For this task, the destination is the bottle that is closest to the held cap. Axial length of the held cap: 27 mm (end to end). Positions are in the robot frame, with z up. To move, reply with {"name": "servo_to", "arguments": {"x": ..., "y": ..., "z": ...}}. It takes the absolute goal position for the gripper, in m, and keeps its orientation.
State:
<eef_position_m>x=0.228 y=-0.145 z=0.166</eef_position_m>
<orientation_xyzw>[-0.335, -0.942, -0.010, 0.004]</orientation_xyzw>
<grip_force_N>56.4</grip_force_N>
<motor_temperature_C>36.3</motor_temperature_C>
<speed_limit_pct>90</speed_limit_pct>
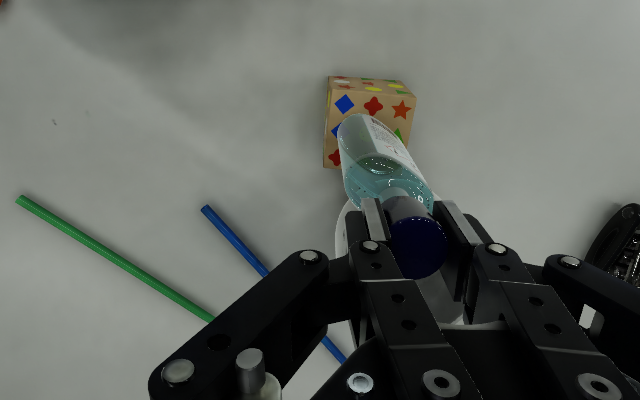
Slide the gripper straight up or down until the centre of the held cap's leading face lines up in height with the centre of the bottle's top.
{"name": "servo_to", "arguments": {"x": 0.228, "y": -0.145, "z": 0.145}}
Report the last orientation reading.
[-0.335, -0.942, -0.010, 0.004]
